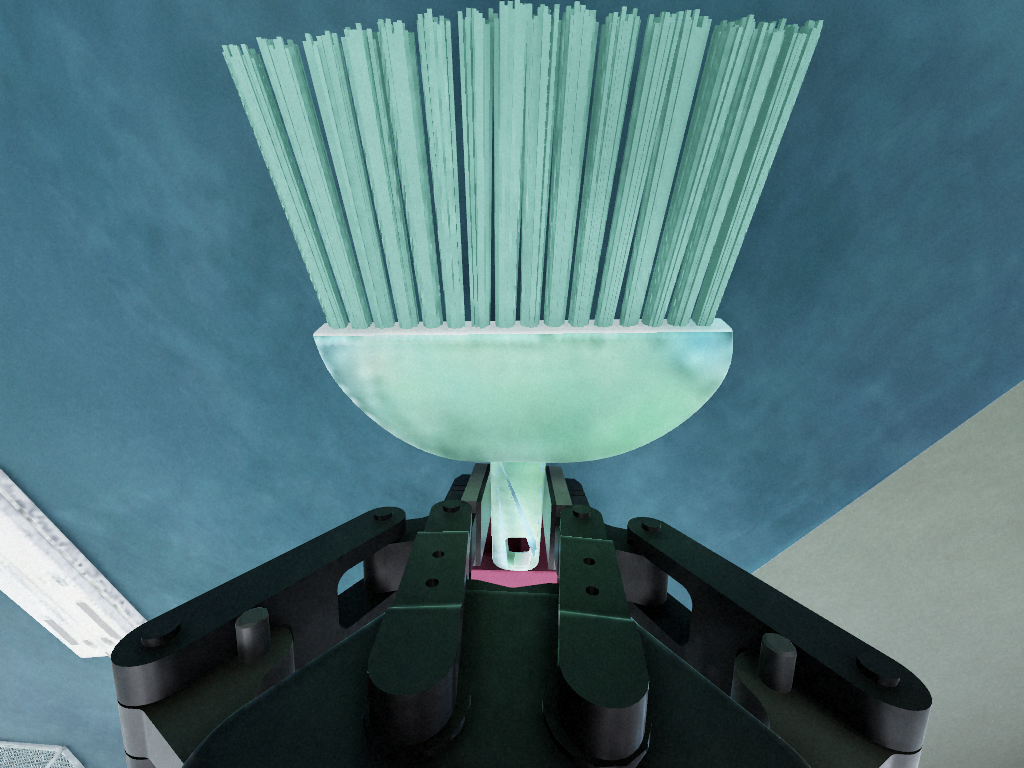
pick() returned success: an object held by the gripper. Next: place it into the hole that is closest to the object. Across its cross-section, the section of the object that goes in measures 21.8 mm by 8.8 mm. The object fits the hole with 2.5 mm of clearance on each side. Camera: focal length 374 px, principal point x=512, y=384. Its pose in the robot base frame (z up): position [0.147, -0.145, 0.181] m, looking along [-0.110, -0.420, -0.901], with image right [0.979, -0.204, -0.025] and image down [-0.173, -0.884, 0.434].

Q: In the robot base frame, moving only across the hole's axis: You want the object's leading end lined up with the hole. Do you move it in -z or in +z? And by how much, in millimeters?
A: -z, 11.7 mm
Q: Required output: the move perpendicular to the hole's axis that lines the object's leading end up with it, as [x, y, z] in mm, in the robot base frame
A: [-10.6, 2.4, -11.7]
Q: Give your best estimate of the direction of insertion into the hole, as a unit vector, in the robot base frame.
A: [-0.22, -0.97, 0.00]
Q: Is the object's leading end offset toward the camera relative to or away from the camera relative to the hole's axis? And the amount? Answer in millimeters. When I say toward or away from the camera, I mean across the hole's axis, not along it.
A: Toward, 11.9 mm
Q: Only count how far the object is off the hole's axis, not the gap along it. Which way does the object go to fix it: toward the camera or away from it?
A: Away from the camera, 11.9 mm.
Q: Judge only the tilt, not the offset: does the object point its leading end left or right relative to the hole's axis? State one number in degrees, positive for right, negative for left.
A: +1
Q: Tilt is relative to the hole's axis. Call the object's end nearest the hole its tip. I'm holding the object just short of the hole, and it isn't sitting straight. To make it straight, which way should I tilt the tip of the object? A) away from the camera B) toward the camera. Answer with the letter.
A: B
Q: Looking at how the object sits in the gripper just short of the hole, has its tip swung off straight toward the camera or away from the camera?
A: Its tip has swung 8° away from the camera.
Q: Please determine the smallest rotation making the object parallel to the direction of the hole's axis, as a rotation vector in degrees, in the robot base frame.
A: [-8, 2, 0]
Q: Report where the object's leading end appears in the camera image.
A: x=516, y=563
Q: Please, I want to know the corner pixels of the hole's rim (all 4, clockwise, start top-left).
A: x=471, y=533, x=521, y=534, x=521, y=556, x=468, y=555
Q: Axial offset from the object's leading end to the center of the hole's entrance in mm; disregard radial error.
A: 1.0 mm
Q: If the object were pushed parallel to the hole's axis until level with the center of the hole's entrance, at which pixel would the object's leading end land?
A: x=516, y=564
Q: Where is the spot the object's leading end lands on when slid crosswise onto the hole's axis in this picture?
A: x=495, y=543
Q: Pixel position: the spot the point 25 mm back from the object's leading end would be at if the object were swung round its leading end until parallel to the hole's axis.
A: x=517, y=525
